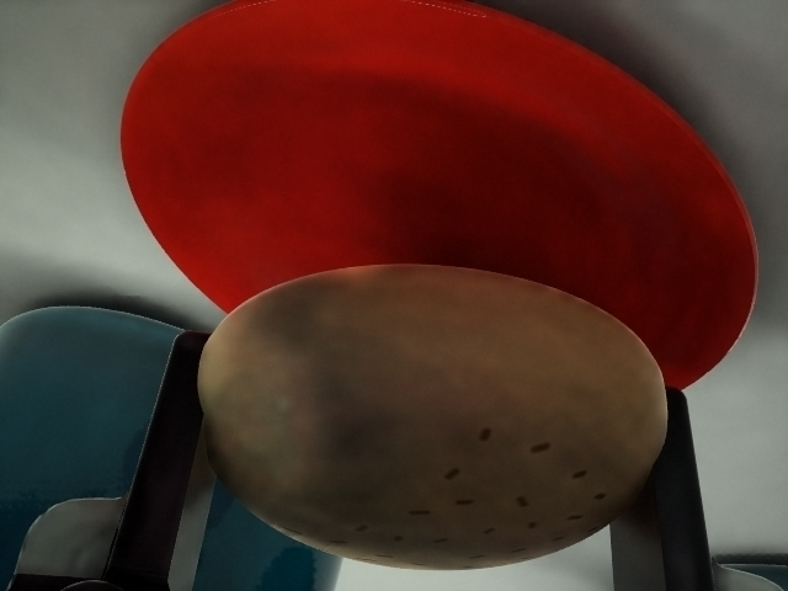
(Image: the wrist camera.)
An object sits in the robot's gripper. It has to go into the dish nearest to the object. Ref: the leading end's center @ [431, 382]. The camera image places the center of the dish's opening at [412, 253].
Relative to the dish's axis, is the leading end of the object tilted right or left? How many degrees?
left, 12 degrees
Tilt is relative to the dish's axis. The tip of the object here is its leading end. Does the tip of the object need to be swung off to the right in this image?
Yes.
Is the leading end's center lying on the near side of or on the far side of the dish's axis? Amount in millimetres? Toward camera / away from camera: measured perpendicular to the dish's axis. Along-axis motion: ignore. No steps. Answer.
far side, 5.9 mm
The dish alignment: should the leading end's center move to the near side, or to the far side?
near side
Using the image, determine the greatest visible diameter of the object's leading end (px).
446 px
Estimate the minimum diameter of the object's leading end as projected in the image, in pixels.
212 px
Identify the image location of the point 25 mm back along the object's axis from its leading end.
[422, 545]
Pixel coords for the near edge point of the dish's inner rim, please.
[468, 48]
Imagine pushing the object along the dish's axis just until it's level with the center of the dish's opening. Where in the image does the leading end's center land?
[459, 290]
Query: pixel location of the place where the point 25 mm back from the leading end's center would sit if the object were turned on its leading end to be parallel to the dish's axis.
[384, 538]
